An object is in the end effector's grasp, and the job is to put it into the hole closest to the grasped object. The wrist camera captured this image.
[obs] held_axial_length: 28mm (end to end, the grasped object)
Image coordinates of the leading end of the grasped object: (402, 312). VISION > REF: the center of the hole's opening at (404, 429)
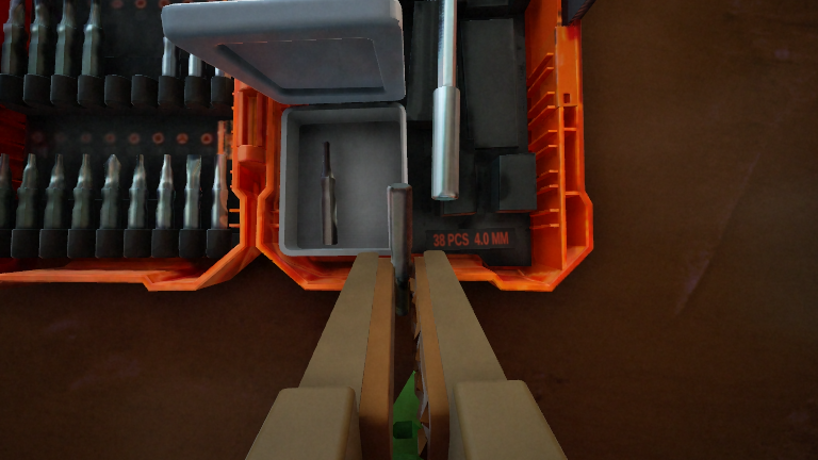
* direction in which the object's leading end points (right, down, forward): [0.01, 0.92, 0.40]
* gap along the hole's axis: 19.2 mm
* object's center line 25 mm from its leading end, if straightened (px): (397, 196)
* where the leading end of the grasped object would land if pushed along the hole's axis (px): (405, 404)
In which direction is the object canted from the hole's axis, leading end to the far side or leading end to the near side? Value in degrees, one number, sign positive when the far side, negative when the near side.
+26
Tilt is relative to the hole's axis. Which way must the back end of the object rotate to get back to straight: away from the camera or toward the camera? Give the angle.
Away from the camera, 26°
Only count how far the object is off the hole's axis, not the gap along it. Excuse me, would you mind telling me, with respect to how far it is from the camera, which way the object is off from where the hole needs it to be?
Too far from the camera
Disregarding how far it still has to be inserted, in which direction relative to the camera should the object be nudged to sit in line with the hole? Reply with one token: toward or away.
toward
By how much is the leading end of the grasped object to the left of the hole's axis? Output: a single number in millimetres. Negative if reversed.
-0.5
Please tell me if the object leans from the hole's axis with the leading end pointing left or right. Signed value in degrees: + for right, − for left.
-1
